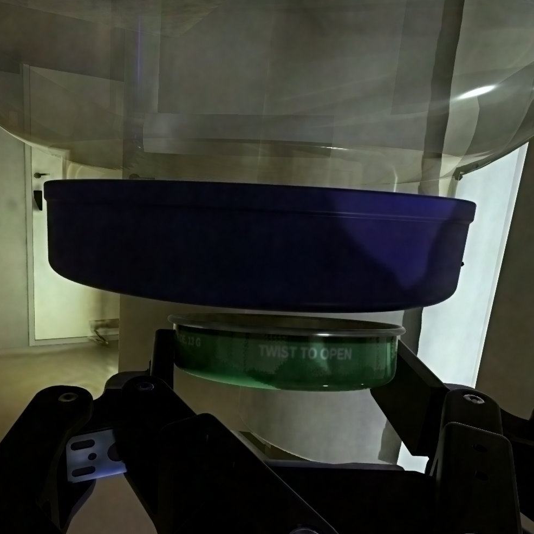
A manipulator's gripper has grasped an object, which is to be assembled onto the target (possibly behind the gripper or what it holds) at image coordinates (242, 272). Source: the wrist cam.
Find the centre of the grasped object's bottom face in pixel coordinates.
(280, 319)

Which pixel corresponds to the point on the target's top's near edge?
(224, 310)

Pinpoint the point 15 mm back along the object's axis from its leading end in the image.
(278, 364)

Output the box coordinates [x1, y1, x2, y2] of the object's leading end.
[167, 312, 405, 329]

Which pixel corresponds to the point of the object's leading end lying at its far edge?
(277, 314)

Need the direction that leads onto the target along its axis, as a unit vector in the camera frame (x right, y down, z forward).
[0.05, -0.97, -0.22]

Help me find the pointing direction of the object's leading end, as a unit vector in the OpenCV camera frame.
[0.04, -1.00, -0.04]

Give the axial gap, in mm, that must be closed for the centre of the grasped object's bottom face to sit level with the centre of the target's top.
15.6 mm

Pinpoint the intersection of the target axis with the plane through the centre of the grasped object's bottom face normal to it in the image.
(238, 321)

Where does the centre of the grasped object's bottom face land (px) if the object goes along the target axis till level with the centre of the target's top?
(285, 272)

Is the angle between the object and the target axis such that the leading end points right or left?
left

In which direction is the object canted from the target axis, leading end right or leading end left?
left

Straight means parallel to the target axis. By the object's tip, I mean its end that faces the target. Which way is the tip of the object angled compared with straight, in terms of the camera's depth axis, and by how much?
Away from the camera, 10°

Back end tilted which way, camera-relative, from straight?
Toward the camera.

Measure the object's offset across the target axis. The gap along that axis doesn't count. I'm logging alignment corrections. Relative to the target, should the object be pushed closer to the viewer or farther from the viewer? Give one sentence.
It should be pushed closer to the viewer.

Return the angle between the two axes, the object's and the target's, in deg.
10°
